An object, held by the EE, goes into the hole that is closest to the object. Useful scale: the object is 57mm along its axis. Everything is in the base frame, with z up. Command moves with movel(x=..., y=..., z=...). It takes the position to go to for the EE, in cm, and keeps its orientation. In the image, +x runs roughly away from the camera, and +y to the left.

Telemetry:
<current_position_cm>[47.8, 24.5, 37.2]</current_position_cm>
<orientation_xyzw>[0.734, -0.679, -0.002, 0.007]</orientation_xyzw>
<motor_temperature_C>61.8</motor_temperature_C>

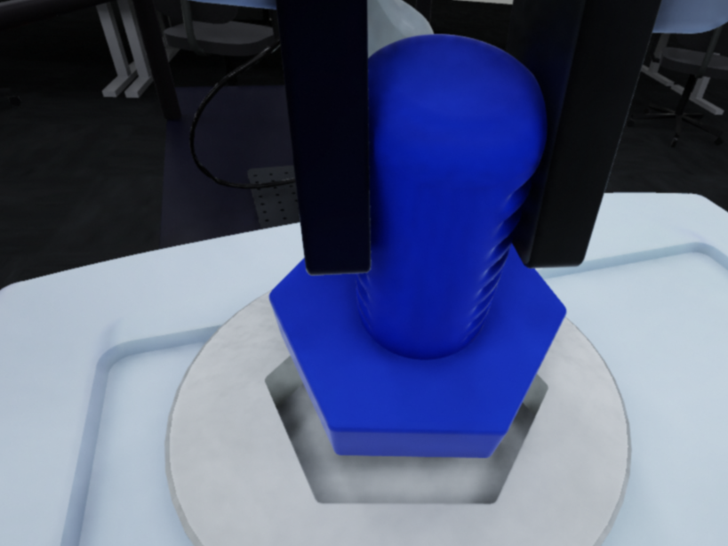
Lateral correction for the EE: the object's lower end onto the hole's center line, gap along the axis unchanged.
movel(x=47.5, y=24.6, z=37.2)

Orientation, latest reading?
[0.734, -0.679, -0.002, 0.007]
